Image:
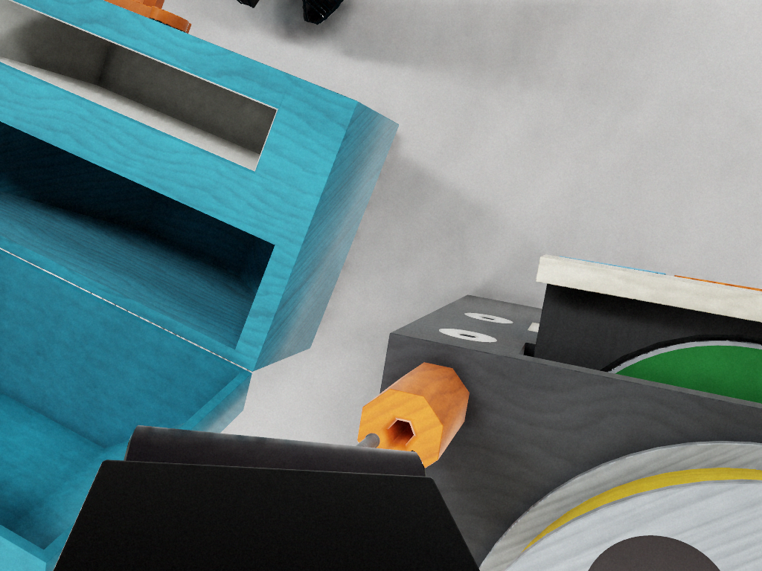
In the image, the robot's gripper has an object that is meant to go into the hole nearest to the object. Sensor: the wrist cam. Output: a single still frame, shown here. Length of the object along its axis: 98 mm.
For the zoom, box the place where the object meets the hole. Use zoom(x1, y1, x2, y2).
zoom(340, 360, 440, 460)
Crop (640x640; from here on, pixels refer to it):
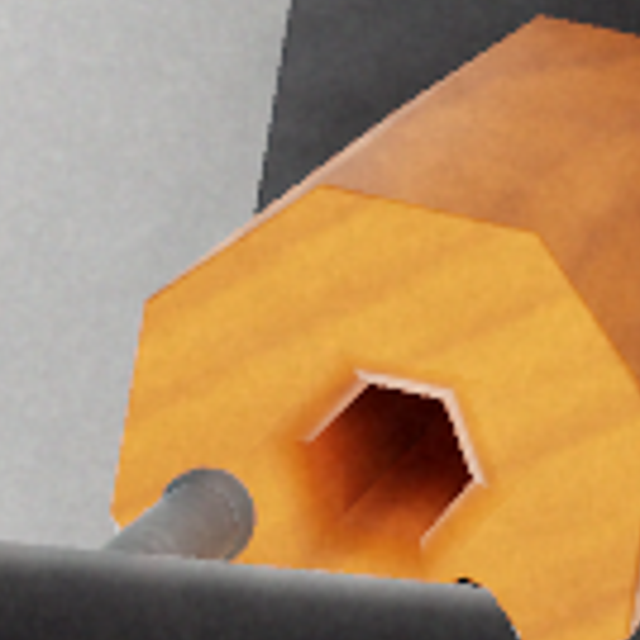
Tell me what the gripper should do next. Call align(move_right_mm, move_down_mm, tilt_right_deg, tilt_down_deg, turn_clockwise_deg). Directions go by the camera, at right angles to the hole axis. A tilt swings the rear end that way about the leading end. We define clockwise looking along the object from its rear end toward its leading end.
align(0.3, 4.4, 3, -1, 0)
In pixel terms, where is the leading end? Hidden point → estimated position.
(222, 504)
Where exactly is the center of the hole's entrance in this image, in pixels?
(381, 469)
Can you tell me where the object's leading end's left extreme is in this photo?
(175, 500)
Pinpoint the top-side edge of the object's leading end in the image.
(221, 456)
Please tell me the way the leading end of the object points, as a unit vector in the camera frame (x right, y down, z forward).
[0.31, -0.08, 0.95]
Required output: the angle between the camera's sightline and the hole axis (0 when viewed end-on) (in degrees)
19°
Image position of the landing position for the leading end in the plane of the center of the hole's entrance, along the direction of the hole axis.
(374, 361)
